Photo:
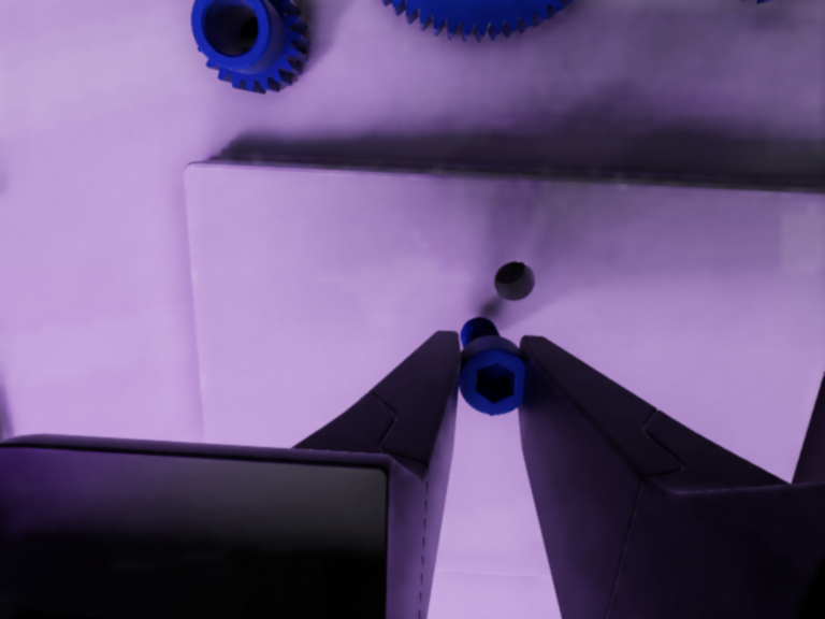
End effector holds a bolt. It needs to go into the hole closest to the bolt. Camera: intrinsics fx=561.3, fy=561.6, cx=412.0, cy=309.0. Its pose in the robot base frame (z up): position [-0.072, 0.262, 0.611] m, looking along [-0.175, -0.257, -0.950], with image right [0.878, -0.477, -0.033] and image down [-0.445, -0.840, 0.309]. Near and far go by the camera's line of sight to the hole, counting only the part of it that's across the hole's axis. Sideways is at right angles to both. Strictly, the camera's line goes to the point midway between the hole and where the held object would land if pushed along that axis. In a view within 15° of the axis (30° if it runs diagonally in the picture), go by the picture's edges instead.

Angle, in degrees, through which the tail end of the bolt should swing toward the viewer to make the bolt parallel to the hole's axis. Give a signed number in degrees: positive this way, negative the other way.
-3
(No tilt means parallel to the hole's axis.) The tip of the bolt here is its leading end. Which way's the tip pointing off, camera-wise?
Away from the camera.
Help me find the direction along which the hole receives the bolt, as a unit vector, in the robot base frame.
[0.00, 0.00, -1.00]
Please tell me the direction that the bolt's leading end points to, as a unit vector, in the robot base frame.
[-0.01, -0.05, -1.00]
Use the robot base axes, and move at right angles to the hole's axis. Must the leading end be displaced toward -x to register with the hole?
No
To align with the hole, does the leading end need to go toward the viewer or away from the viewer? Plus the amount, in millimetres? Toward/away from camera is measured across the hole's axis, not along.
7 mm toward
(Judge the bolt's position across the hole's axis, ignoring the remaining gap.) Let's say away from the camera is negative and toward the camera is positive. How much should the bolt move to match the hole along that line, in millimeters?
+7 mm
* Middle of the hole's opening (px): (514, 281)
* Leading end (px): (478, 334)
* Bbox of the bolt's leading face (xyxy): [460, 316, 497, 351]
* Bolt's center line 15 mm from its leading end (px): (483, 357)
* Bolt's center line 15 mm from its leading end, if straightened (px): (484, 360)
